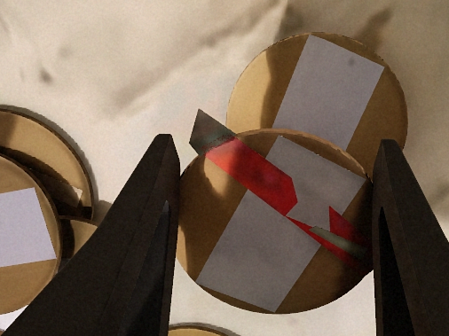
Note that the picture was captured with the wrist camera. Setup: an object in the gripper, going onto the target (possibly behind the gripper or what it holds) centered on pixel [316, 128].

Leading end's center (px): x=275, y=228
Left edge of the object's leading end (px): x=169, y=227
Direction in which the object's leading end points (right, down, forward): [0.03, -0.51, 0.86]
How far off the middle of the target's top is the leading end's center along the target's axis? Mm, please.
Can't tell exactly from nearly end-on: probably 26 to 44 mm. A side view would help.
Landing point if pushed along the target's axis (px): x=279, y=183
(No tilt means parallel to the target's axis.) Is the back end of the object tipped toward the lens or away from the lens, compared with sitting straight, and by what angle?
Away from the lens, 7.9°
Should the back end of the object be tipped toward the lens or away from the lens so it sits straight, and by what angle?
Toward the lens, 7.9°
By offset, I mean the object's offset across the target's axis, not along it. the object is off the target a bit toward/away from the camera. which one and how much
away, 18.0 mm
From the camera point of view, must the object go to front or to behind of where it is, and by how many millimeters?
To front, 18.0 mm
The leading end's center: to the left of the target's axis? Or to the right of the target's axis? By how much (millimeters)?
Left, 11.4 mm
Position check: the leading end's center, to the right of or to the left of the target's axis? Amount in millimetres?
Left, 11.4 mm
